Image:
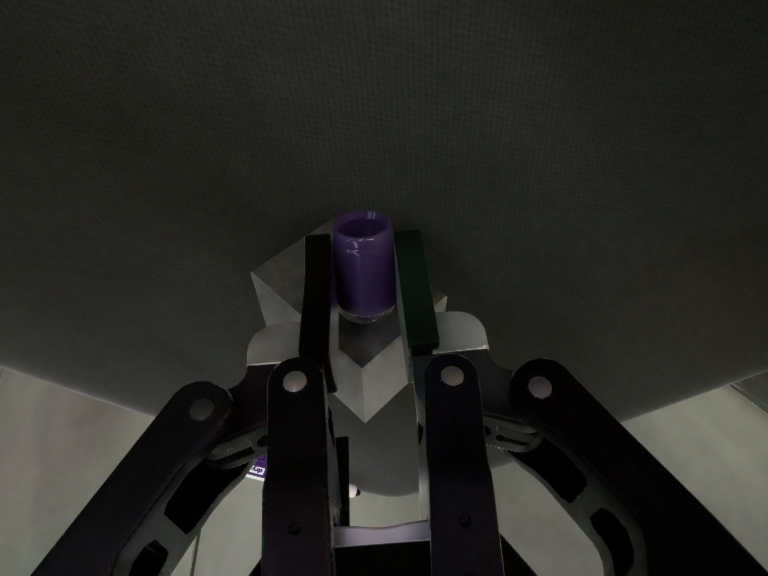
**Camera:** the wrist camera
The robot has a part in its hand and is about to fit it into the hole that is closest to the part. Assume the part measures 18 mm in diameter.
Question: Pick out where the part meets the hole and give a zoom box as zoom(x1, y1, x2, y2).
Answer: zoom(260, 160, 490, 390)
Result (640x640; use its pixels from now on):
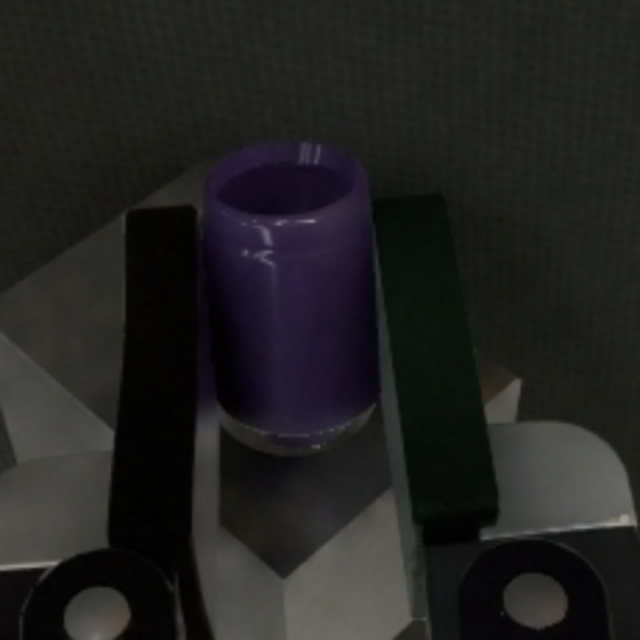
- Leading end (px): (301, 422)
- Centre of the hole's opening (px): (293, 387)
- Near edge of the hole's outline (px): (296, 455)
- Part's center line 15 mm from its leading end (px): (293, 306)
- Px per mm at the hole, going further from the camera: 7.1
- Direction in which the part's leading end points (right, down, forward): [0.04, 0.80, 0.59]
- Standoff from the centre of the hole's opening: 3.5 mm

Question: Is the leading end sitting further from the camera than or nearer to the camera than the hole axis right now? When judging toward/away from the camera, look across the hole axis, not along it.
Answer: Nearer

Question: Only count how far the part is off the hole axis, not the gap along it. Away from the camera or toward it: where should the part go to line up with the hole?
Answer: Away from it

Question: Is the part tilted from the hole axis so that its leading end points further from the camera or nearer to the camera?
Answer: Nearer

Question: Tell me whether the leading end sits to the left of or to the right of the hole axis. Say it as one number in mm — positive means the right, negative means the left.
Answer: 0.8
